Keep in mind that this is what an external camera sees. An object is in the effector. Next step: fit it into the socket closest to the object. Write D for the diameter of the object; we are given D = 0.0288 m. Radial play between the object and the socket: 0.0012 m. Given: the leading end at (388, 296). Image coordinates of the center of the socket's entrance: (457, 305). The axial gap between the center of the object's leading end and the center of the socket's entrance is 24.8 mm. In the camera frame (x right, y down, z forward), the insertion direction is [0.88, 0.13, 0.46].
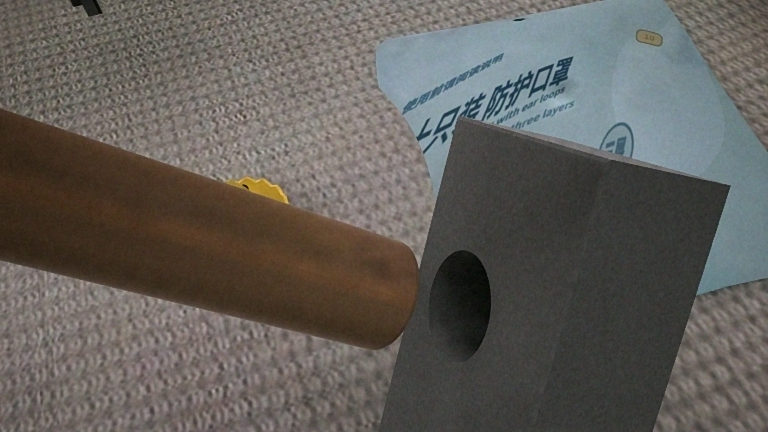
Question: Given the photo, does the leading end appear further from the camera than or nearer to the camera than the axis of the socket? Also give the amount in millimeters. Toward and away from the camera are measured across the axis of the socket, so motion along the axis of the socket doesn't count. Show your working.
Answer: Leading end at (388, 296), socket at (457, 305)
Gap along the axis ≈ 24.8 mm
Pushed straight in, it lands at (468, 303)
Its miss has a component of 10.0 px nearer to the camera
Scale that way ≈ 2.03 px/mm
Offset = 10.0 / 2.03 = 4.9 mm
Final answer: 4.9 mm nearer
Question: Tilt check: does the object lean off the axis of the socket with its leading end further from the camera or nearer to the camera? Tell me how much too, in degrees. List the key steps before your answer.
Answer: If it were straight, the object would be seen about 62° from end-on
It's seen about 57° from end-on
Its rear end leans 62 - 57 = 5° nearer to the camera, so its leading end points further from the camera
Final answer: 5° further
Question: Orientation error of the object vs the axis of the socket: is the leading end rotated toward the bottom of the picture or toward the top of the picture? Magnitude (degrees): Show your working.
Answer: Leading end at (388, 296)
50 mm back along its center line: (208, 244)
If it were straight, that would be at (196, 277)
The difference has a component of 34.1 px toward the top of the picture
At about 4.42 px/mm, that's 34.1 / 4.42 = 7.7 mm
Its rear end leans asin(7.7 / 50) = 9° that way, so its leading end points toward the bottom of the picture
Final answer: 9° down
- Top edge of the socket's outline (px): (462, 250)
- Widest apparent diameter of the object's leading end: 112 px
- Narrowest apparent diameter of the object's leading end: 60 px
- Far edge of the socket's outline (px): (428, 303)
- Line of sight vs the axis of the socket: 57°
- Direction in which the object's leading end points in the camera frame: [0.81, 0.28, 0.51]
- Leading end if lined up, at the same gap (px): (379, 298)
